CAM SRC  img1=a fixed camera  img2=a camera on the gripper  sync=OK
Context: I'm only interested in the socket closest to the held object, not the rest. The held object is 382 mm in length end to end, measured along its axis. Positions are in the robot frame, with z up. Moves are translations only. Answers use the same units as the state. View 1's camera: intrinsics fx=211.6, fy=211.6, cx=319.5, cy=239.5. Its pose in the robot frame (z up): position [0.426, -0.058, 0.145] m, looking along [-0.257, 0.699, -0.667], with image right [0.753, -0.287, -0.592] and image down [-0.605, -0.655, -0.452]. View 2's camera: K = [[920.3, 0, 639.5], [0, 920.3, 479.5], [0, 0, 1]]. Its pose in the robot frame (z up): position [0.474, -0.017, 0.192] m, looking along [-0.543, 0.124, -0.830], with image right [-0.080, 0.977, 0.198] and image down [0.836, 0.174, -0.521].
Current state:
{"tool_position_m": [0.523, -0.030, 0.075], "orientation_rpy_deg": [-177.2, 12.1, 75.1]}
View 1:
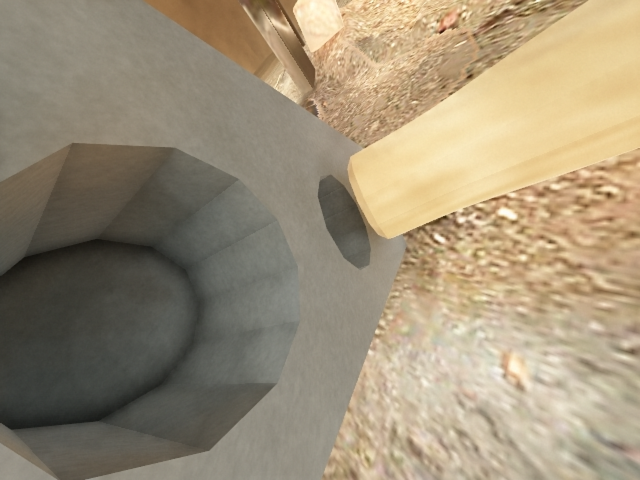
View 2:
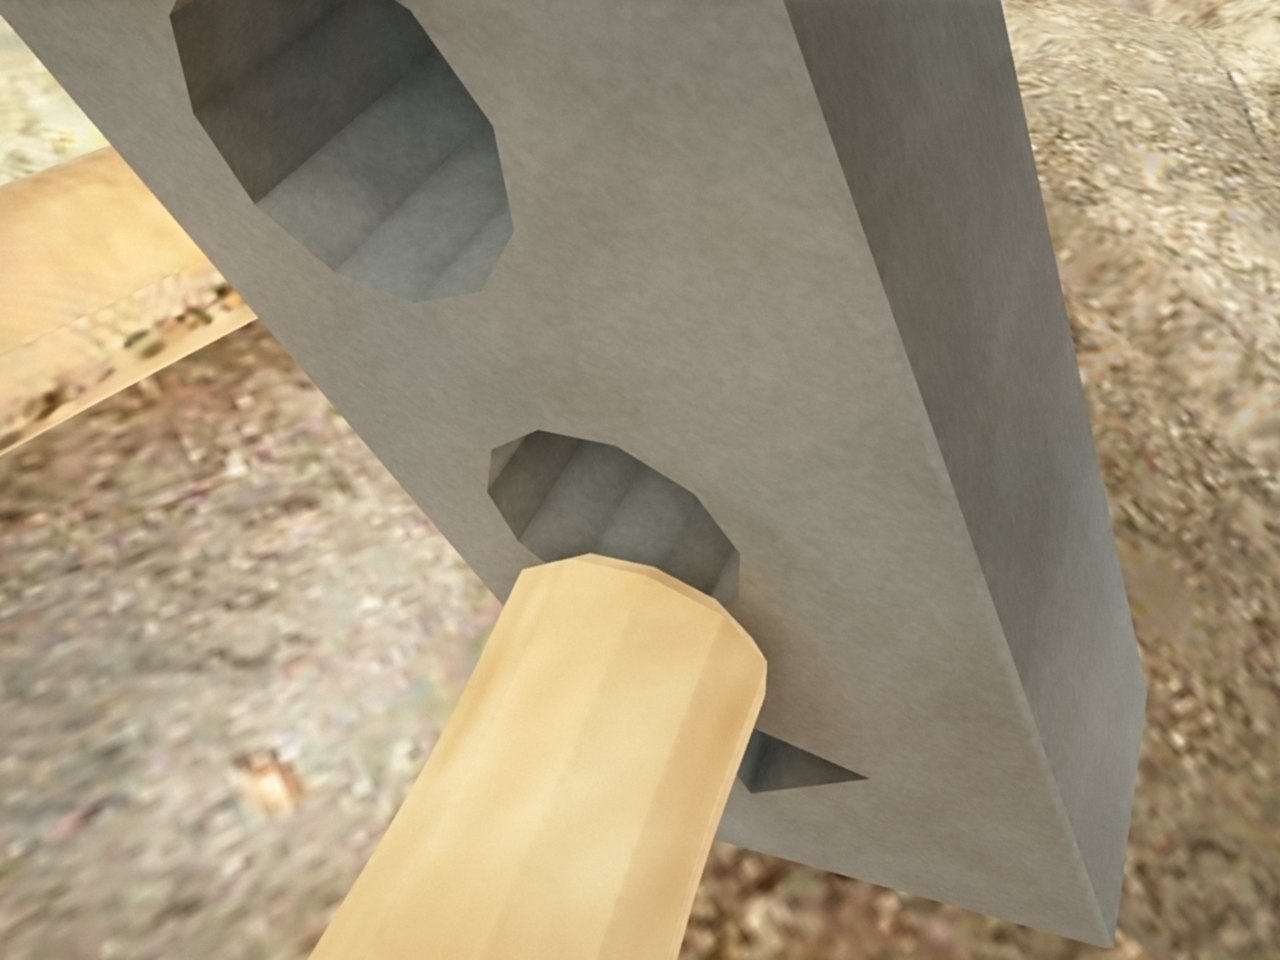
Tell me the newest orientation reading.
[-177.2, 12.1, 75.1]
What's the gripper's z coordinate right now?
0.075 m
